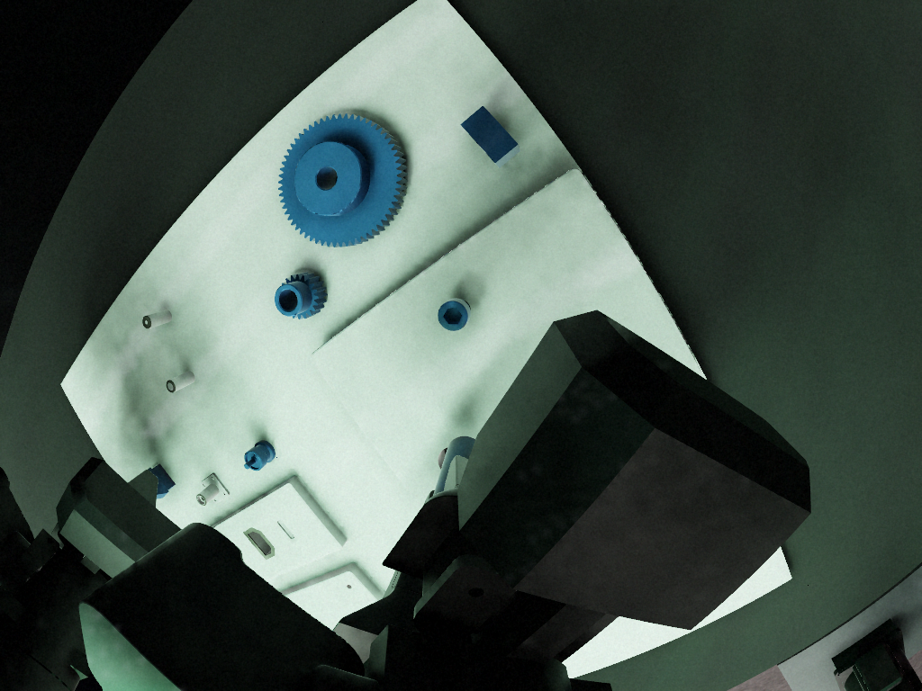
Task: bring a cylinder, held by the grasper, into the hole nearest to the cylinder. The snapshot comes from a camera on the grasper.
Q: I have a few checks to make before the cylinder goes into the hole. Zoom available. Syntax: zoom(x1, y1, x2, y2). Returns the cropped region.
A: zoom(400, 360, 550, 510)
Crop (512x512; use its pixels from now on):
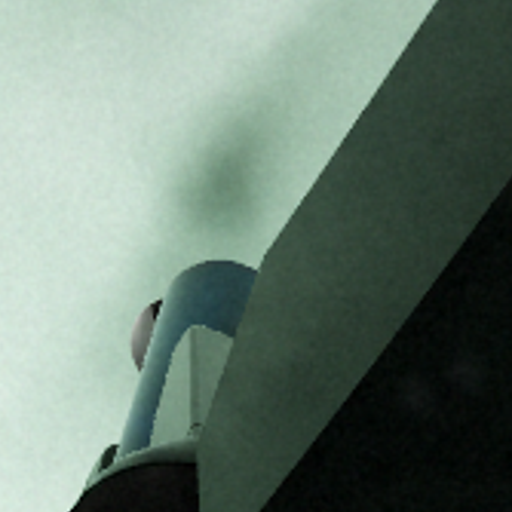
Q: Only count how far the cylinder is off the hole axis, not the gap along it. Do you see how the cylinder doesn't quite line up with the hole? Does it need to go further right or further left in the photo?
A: It needs to go further left.
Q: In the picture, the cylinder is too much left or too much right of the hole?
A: Too much right
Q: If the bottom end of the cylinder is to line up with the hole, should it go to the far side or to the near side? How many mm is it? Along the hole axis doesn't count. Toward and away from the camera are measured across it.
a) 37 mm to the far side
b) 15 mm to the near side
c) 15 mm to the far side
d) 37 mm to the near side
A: c
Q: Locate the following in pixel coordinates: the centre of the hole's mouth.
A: (189, 348)
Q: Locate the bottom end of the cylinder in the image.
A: (223, 312)
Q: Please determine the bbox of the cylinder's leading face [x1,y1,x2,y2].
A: [163, 258, 284, 364]
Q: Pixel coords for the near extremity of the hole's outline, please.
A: (208, 299)
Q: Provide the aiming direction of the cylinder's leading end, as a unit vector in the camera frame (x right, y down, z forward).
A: [0.12, -0.29, 0.95]
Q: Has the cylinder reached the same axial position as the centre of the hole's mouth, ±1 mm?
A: No
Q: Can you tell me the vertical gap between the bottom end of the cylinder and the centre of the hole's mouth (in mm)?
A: 14 mm
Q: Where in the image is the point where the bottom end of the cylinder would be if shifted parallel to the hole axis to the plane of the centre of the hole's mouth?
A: (240, 267)
